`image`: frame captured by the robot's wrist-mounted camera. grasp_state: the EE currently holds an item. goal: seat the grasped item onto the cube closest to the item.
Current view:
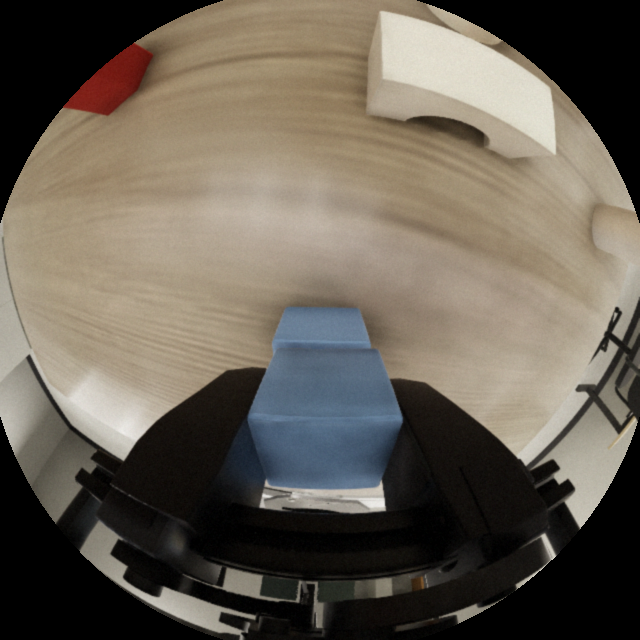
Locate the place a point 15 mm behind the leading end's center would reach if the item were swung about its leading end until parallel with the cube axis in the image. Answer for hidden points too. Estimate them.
[325, 427]
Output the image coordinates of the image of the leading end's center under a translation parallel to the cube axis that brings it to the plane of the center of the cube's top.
[326, 380]
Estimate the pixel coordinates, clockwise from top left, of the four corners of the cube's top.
[269, 341], [372, 344], [360, 410], [279, 407]
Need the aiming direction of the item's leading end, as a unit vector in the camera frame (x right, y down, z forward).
[0.03, -0.38, 0.93]
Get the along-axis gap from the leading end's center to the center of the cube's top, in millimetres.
3.5 mm
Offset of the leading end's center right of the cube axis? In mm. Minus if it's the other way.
+2.1
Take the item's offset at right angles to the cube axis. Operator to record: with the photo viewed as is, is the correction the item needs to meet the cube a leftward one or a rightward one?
Leftward
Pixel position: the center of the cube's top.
[320, 380]
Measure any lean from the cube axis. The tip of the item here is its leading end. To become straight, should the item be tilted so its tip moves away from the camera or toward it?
It should be tilted so its tip moves toward the camera.
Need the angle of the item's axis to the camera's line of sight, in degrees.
39°
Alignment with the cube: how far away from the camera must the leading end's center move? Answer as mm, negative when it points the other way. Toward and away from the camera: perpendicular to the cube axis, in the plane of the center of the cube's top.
+0.4
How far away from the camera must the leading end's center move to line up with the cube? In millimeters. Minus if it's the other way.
+0.4
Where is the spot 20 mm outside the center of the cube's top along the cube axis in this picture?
[317, 432]
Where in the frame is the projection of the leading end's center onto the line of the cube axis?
[319, 388]
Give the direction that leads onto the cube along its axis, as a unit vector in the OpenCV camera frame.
[0.04, -0.46, 0.89]
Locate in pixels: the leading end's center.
[326, 388]
